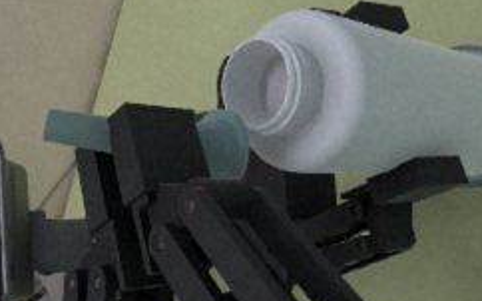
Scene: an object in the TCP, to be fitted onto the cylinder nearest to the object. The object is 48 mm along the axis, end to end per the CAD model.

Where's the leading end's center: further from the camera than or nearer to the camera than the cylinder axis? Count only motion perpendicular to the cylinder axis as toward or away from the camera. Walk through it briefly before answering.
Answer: Leading end at (219, 152), cylinder at (253, 82)
Gap along the axis ≈ 1.6 mm
Pushed straight on, it lands at (223, 152)
Its miss has a component of 22.3 px further from the camera
Scale that way ≈ 2.9 px/mm
Offset = 22.3 / 2.9 = 7.7 mm
=> Further

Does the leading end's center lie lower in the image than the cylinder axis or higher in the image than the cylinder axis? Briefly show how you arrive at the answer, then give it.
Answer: Leading end at (219, 152), cylinder at (253, 82)
Gap along the axis ≈ 1.6 mm
Pushed straight on, it lands at (223, 152)
Its miss has a component of 73.0 px toward the bottom of the picture
Scale that way ≈ 4.08 px/mm
Offset = 73.0 / 4.08 = 17.9 mm
=> Lower

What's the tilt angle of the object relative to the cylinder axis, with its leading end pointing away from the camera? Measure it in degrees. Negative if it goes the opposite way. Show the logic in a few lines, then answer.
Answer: If it were straight, the object would be seen about 46° from end-on
It's seen about 50° from end-on
Its back end leans 50 - 46 = 4° further from the camera, so its leading end points nearer to the camera
=> -4

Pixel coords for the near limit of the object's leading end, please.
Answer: (248, 158)

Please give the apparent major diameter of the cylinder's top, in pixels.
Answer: 98 px

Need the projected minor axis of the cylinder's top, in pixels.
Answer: 71 px

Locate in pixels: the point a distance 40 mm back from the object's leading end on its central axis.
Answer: (75, 129)

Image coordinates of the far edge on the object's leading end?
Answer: (192, 147)

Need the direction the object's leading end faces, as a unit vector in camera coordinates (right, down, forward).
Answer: [0.79, 0.22, 0.58]
